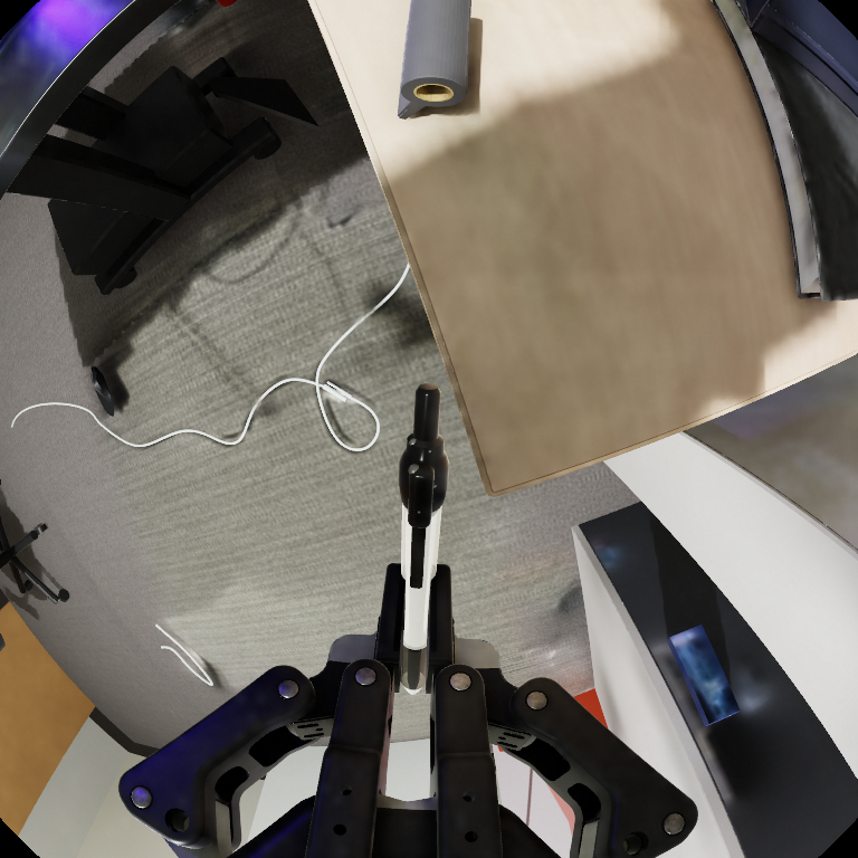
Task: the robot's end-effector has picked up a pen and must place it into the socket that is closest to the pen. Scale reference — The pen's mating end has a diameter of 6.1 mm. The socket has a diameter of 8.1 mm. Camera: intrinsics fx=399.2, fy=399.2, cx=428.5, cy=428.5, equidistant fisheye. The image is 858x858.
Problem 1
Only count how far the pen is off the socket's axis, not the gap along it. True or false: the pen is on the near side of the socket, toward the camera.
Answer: False
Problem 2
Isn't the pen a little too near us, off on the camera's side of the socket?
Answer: No
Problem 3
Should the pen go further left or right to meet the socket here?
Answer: left
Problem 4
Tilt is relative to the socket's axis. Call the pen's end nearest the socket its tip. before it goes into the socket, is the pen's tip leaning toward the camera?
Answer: yes
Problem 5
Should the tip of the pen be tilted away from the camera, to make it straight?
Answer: Yes
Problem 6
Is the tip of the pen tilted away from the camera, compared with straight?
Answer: No
